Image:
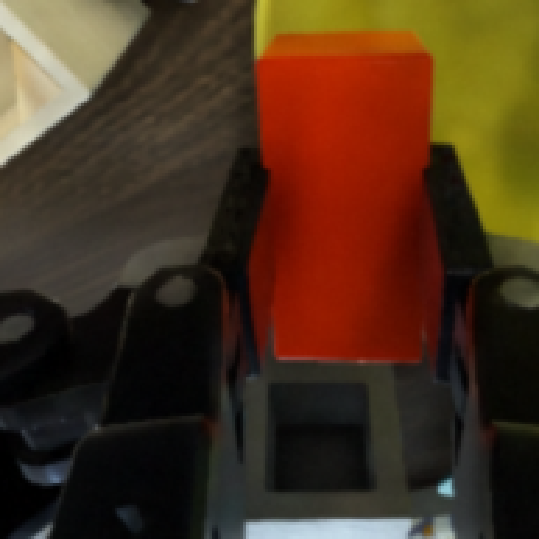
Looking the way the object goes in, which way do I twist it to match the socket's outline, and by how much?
Counterclockwise, 4°

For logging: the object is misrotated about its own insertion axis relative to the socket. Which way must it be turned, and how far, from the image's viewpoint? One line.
counterclockwise 4 degrees

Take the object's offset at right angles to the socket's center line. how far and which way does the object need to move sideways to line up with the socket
8 mm left

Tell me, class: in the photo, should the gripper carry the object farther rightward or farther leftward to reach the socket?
It should carry it farther leftward.

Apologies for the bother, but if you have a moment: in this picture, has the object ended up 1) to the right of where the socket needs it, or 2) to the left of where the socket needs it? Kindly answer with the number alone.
1

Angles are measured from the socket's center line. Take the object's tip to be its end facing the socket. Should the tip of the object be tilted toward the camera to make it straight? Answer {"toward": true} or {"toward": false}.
{"toward": false}

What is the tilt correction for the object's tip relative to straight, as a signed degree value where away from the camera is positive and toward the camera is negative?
+23°
